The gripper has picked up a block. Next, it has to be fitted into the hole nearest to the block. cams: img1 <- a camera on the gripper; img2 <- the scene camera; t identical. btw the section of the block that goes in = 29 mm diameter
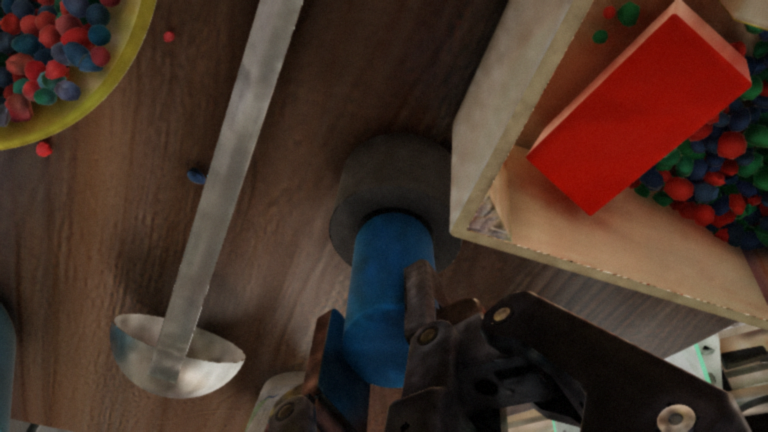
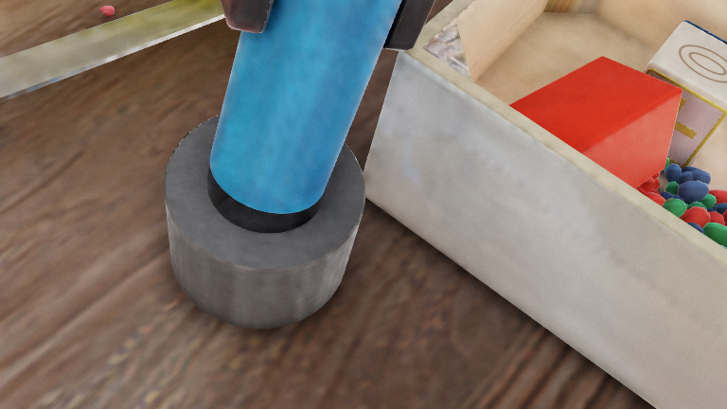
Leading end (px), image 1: [393, 246]
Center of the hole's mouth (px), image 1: [394, 237]
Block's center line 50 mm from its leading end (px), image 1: [393, 329]
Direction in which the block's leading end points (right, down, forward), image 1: [0.02, -0.45, 0.89]
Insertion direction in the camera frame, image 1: [0.10, -0.65, 0.75]
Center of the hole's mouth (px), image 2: [267, 182]
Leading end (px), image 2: [268, 172]
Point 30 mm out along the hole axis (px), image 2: [275, 102]
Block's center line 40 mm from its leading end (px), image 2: [313, 34]
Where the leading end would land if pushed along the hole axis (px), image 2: [267, 183]
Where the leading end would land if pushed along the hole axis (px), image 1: [394, 238]
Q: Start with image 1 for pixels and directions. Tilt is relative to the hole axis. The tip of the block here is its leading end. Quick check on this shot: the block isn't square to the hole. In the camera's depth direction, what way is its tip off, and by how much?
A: Away from the camera, 15°
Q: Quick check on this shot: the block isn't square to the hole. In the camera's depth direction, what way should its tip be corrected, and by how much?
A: Toward the camera, 15°
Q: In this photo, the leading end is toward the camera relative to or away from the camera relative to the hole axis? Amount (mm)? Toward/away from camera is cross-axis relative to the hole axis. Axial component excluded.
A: 0 mm
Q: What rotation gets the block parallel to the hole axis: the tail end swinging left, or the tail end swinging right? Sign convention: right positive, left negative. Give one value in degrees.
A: -4
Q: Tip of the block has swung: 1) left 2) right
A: 1
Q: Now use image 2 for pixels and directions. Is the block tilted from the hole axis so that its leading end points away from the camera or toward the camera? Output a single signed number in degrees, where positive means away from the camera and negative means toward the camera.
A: -12
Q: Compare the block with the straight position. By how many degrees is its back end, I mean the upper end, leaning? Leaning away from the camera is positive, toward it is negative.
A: +12°
